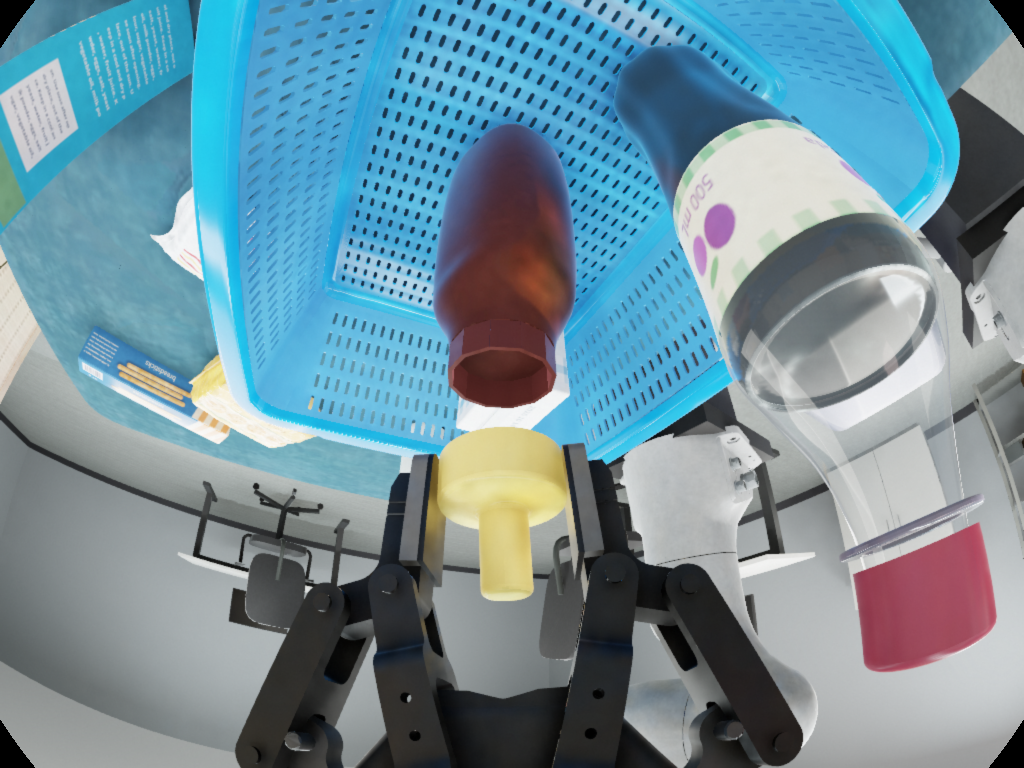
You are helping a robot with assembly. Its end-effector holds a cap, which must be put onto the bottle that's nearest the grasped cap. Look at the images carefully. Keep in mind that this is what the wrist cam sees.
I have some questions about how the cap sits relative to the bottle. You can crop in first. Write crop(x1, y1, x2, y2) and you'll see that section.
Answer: crop(290, 240, 700, 650)
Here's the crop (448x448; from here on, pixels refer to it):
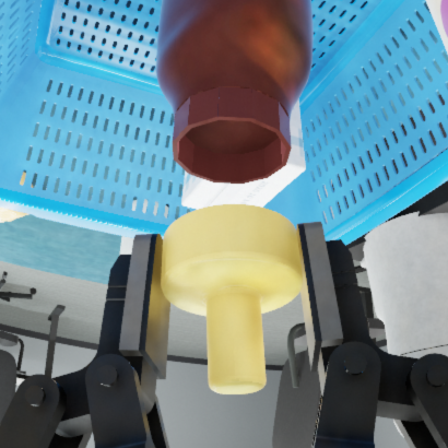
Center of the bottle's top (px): (231,153)
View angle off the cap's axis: 59°
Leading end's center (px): (230,242)

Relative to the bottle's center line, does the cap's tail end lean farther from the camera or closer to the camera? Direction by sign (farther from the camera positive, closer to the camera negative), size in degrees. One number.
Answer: -8

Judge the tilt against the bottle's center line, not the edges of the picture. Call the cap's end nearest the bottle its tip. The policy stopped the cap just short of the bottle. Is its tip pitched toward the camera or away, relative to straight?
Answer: Its tip is pitched away from the camera.

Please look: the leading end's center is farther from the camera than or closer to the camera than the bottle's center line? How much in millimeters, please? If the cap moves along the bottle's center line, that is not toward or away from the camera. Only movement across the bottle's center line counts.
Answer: Farther, 18 mm

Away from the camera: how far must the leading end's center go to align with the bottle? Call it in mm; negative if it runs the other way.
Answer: -18

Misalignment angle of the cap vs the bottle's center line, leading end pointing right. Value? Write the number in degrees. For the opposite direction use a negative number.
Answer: -3

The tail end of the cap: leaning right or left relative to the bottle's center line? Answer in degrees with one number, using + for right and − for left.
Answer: 3
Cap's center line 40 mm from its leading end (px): (236,372)
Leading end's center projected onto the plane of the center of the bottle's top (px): (231,185)
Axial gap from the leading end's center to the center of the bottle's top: 20 mm
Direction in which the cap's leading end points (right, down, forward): [-0.05, -0.74, 0.67]
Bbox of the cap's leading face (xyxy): [163, 203, 297, 273]
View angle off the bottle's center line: 56°
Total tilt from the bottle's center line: 9°
